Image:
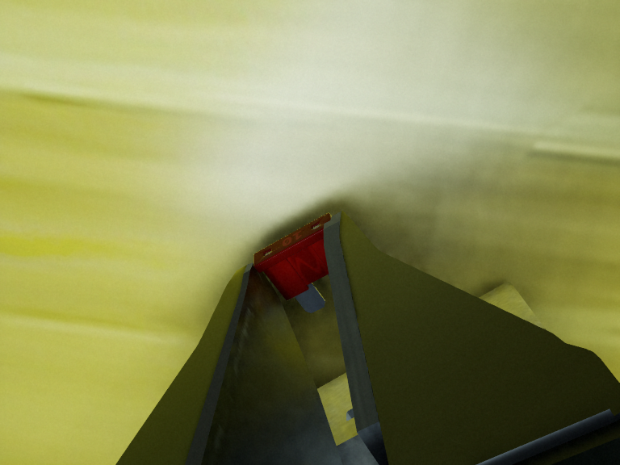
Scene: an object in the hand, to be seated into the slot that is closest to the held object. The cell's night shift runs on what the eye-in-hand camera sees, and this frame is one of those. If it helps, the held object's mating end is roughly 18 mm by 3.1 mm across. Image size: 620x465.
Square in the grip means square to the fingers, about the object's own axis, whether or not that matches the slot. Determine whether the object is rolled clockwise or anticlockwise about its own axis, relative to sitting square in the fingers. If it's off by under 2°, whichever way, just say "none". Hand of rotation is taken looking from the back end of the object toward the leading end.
none
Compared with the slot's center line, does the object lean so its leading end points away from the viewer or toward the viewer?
away
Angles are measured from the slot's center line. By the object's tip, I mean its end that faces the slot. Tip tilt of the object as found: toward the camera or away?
As found, the tip is tilted 18° away from the camera.
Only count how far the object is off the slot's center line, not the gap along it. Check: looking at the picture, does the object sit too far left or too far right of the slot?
Too far right
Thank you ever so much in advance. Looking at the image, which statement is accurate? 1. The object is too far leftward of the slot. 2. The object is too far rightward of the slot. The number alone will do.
2
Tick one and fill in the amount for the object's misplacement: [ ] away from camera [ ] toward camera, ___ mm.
Away from camera, 5.2 mm
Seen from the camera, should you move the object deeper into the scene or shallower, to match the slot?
Shallower
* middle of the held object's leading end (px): (335, 300)
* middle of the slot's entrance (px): (381, 397)
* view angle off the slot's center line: 63°
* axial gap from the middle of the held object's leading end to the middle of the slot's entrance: 23.3 mm
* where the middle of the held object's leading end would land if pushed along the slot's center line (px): (389, 378)
